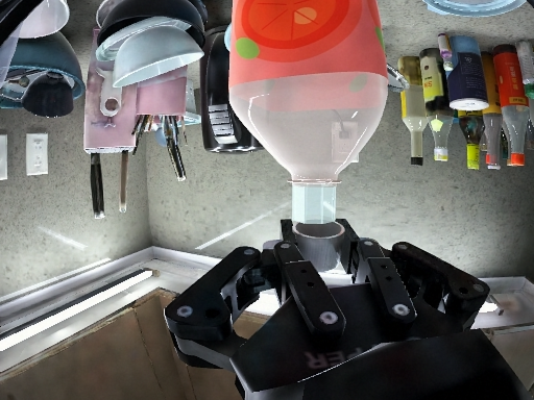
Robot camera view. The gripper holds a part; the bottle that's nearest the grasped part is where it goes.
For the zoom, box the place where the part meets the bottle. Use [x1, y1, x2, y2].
[250, 190, 360, 300]
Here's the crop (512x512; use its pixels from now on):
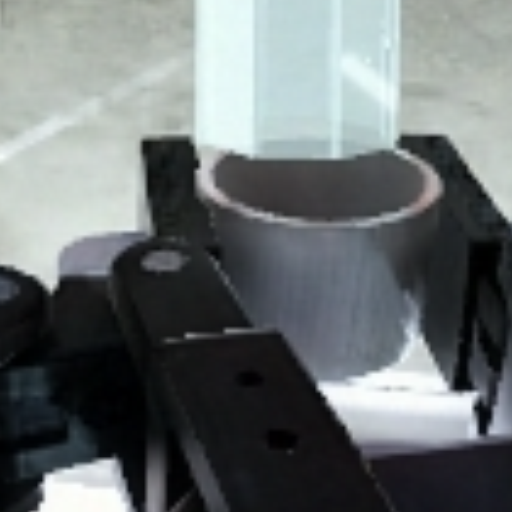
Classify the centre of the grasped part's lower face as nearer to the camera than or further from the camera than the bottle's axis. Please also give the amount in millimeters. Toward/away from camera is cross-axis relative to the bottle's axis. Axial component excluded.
Can't tell exactly from this view: somewhere between 6 mm nearer and 7 mm further. A closer look or another angle would help.
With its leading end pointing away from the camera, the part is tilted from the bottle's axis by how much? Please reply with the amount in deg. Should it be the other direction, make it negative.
-9
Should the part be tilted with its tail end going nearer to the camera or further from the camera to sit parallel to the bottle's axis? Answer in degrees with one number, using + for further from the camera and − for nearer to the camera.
-9
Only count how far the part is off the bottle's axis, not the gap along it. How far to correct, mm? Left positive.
3 mm
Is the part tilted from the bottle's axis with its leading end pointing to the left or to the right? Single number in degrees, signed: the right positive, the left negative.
+2
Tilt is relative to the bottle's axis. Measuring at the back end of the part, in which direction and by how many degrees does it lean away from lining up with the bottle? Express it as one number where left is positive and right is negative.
+2°
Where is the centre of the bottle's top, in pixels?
(295, 135)
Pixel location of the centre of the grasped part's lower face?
(319, 174)
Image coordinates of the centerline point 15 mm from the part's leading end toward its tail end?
(311, 276)
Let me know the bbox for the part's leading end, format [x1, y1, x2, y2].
[196, 131, 441, 226]
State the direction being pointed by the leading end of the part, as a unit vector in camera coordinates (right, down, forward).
[-0.01, -0.96, -0.29]
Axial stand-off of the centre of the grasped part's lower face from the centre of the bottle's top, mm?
5 mm
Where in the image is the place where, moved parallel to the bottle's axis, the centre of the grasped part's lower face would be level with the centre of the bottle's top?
(321, 137)
